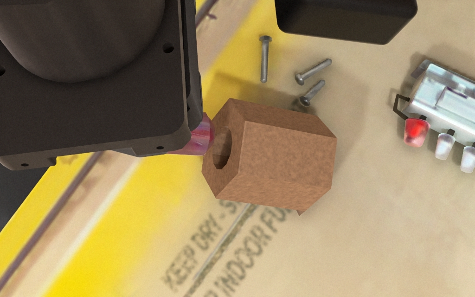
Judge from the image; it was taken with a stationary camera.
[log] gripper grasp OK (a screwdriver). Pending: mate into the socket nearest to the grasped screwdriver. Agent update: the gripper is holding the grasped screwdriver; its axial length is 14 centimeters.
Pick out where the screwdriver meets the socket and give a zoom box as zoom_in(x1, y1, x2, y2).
zoom_in(170, 80, 280, 190)
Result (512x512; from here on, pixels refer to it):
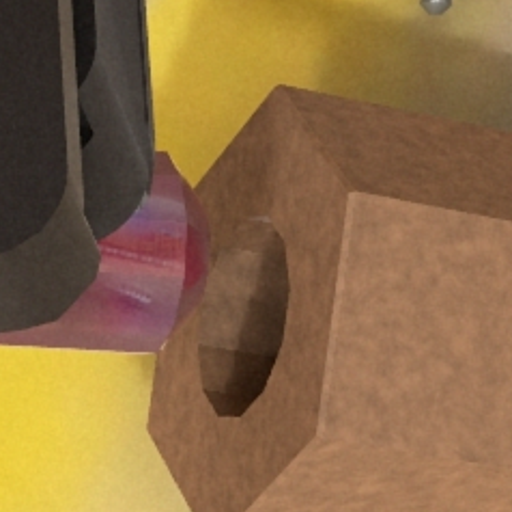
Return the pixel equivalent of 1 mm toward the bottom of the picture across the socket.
9.6
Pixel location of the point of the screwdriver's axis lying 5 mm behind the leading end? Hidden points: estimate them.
(145, 253)
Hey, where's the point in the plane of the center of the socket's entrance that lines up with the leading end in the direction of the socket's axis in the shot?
(274, 271)
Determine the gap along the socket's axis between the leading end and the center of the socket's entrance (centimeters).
0.94 cm
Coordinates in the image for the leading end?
(191, 256)
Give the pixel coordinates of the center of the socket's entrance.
(242, 316)
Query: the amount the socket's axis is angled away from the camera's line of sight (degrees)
65 degrees
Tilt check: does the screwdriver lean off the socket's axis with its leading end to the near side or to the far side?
near side
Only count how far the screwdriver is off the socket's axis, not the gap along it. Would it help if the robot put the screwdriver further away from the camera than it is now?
Yes
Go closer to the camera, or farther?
Farther.
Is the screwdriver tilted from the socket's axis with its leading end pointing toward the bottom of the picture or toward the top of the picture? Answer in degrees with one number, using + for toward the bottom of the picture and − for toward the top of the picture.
-6
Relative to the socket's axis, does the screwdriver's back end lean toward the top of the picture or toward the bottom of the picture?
down
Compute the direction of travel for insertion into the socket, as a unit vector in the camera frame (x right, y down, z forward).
[0.89, 0.15, 0.43]
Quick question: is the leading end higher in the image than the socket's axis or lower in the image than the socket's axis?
higher
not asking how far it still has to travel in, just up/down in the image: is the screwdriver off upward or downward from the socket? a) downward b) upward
b
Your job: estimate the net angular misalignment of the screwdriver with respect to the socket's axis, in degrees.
8 degrees
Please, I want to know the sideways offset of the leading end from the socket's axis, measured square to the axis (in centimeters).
0.77 cm
